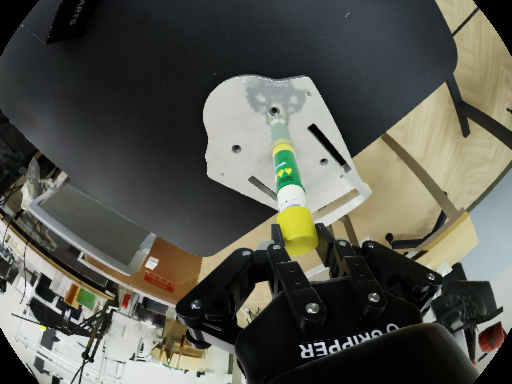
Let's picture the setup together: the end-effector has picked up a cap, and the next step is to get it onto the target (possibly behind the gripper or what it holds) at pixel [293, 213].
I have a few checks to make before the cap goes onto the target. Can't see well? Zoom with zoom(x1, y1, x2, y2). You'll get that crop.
zoom(260, 180, 360, 280)
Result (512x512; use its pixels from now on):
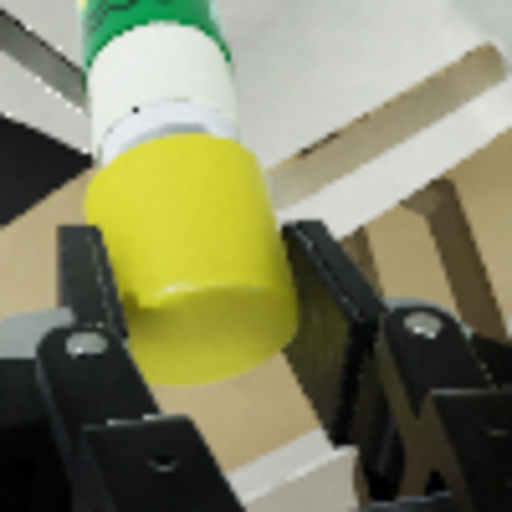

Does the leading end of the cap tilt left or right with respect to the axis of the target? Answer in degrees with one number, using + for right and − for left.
-3

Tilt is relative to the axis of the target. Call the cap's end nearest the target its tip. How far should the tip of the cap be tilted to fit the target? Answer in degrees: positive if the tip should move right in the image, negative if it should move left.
+3°

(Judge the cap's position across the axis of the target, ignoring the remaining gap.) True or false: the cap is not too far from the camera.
True

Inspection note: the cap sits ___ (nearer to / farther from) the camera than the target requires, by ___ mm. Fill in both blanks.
Nearer to, 2.3 mm

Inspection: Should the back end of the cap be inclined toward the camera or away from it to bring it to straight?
The back end should be inclined 4° toward the camera.

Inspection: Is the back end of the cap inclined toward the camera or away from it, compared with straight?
The back end is inclined 4° away from the camera.

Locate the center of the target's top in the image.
[173, 173]

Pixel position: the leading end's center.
[175, 194]

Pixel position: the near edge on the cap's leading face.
[166, 134]

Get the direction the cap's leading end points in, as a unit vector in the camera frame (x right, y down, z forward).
[-0.04, -0.68, 0.73]

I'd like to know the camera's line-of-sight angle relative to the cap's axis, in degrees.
52°

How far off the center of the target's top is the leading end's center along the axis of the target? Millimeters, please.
7.1 mm
